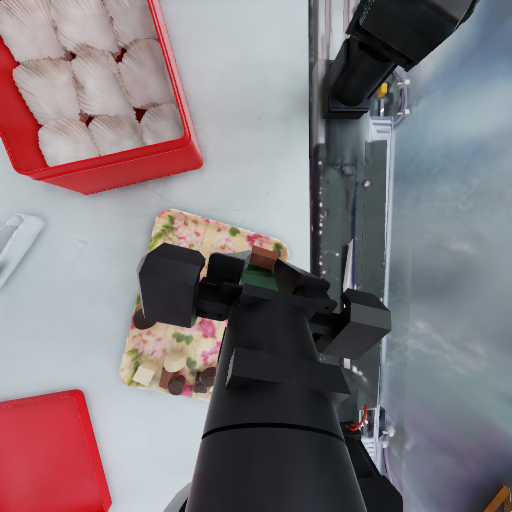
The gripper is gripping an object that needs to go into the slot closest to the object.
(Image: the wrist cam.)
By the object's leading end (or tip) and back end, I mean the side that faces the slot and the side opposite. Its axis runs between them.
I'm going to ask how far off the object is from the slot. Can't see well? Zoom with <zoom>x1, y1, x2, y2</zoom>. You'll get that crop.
<zoom>210, 220, 310, 320</zoom>
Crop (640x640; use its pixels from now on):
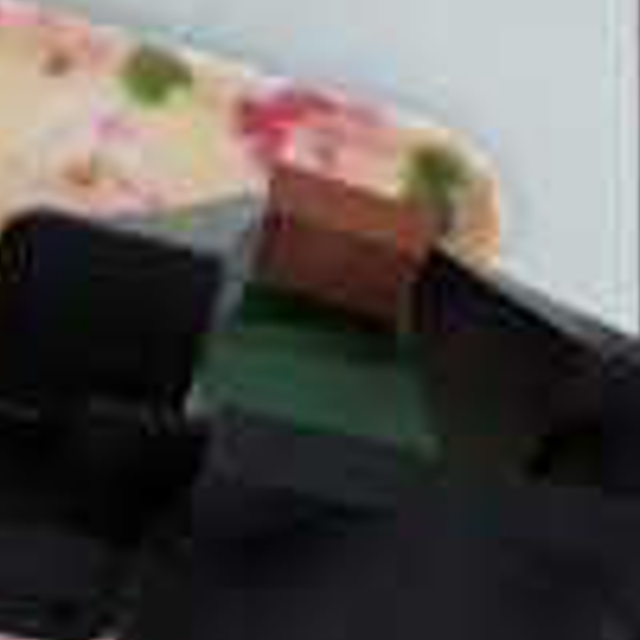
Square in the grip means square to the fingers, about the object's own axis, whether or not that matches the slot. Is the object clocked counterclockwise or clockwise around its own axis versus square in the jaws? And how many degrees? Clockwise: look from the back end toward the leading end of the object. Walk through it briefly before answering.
Across its leading end, its midline runs from (243, 256) to (402, 308)
Square in the fingers, that would run from (241, 262) to (402, 302)
So it's rolled about 7° clockwise
So: 7 degrees clockwise
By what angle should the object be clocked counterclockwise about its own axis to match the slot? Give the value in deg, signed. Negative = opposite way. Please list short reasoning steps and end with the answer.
Across its leading end, its midline runs from (243, 256) to (402, 308)
Matched to the slot, that would run from (241, 263) to (402, 300)
So it's rolled about 9° clockwise
So: 9
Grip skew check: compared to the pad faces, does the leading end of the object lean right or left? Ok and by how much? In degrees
0 degrees
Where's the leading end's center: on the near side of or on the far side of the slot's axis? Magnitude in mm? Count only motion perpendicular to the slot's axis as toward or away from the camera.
Can't tell exactly from this view: probably between 4.0 mm to the near side and 7.0 mm to the far side. I'd look again from closer, or from another side.
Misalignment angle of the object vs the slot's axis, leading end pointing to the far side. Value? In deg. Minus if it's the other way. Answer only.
9
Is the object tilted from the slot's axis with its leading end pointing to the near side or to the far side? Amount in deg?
9 degrees to the far side
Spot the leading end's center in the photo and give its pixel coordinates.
(322, 282)
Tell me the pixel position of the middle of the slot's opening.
(318, 309)
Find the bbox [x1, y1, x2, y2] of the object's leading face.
[244, 238, 405, 324]
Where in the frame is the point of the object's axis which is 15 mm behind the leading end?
(343, 227)
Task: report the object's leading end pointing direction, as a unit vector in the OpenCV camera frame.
[-0.26, 0.77, 0.58]
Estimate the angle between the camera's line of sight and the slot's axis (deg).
59
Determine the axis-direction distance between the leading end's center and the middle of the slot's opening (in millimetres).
6.9
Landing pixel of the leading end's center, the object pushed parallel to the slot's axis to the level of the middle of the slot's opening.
(318, 310)
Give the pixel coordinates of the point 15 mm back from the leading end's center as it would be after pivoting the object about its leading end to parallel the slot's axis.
(333, 219)
